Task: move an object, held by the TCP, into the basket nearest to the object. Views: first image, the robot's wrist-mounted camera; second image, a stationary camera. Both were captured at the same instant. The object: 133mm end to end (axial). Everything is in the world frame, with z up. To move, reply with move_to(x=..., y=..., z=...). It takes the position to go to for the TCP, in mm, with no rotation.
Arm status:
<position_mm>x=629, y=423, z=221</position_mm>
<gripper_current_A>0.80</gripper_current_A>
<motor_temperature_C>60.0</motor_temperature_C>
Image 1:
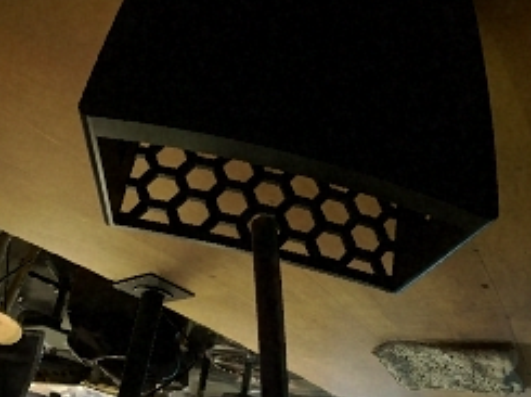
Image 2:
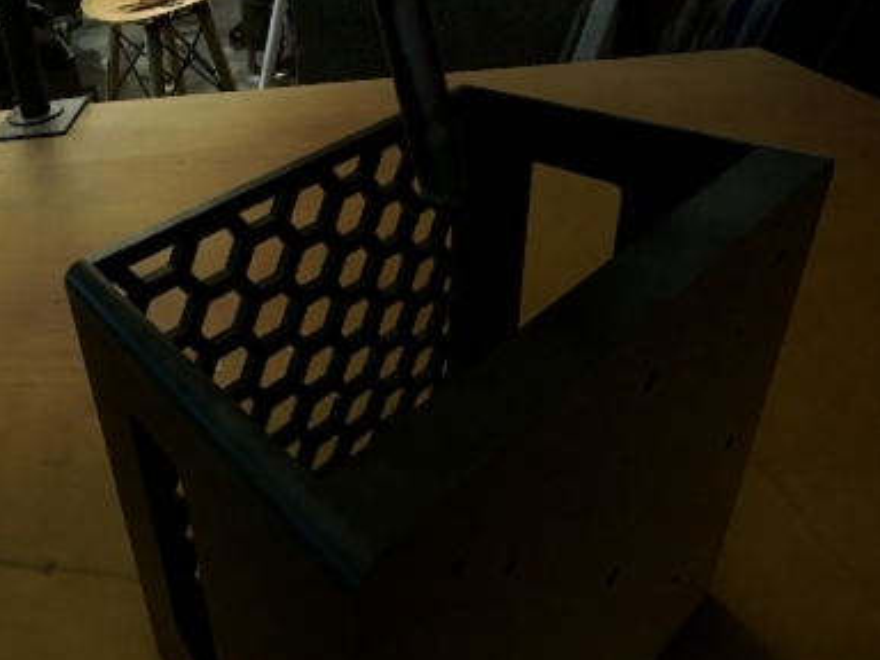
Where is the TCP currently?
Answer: x=629, y=423, z=221
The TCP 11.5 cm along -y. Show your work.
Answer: Now at x=629, y=423, z=221
Move by x=0, y=-115, z=0
x: 629 + 0 = 629
y: 423 - 115 = 308
z: 221 + 0 = 221
=> move_to(x=629, y=308, z=221)
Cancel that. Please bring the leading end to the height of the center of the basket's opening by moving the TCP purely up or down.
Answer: move_to(x=629, y=423, z=219)
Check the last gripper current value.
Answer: 0.80 A
